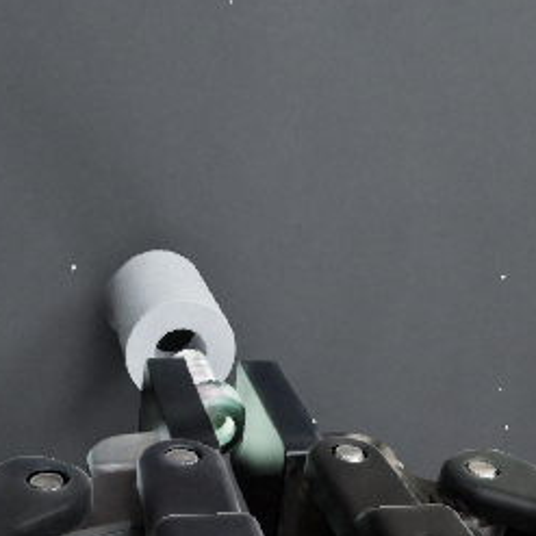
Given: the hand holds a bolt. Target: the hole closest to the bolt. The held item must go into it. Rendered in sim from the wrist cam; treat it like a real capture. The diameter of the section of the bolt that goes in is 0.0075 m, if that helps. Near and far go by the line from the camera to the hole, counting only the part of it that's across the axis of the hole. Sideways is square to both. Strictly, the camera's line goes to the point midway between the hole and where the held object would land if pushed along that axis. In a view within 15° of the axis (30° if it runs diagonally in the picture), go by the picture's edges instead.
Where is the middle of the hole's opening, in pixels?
x=180, y=353
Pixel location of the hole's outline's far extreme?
x=190, y=376
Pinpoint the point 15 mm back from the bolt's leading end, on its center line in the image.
x=205, y=404
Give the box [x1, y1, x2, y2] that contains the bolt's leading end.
[169, 349, 206, 383]
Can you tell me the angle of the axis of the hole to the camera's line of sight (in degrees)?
23
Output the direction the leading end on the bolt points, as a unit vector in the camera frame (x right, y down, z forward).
[-0.11, -0.47, 0.88]
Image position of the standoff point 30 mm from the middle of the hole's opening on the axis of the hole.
x=207, y=419
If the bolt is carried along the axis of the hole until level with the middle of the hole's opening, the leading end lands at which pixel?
x=186, y=363
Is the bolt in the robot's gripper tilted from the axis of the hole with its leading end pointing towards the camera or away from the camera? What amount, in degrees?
6° towards
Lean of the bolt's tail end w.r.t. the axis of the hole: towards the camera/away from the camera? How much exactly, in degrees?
6° away
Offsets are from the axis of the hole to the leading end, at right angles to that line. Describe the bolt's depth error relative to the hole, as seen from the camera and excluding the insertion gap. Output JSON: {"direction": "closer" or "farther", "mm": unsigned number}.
{"direction": "farther", "mm": 2}
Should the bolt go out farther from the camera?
No
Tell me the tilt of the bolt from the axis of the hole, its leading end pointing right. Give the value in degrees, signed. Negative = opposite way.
-1
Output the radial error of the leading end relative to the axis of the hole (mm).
2
